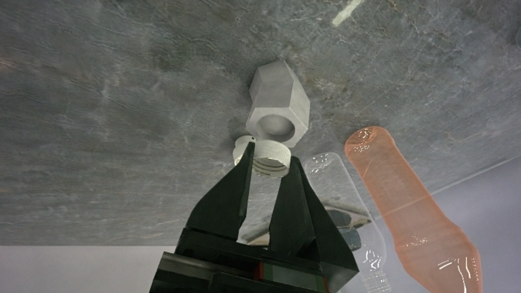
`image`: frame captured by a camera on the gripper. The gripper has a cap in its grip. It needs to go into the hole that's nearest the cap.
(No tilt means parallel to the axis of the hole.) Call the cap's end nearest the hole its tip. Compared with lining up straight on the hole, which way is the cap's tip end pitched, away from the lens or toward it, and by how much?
Toward the lens, 7°

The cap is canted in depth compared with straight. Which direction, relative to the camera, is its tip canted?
Toward the camera
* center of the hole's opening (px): (275, 129)
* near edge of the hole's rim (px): (278, 114)
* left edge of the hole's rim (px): (255, 125)
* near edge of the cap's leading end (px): (272, 139)
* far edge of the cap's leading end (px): (268, 160)
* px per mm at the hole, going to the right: 1.3
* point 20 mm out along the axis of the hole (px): (271, 149)
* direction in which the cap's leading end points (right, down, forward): [0.18, -0.83, 0.53]
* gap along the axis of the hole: 22 mm
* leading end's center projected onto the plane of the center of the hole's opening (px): (274, 129)
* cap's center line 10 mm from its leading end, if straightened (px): (268, 162)
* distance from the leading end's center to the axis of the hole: 0 mm
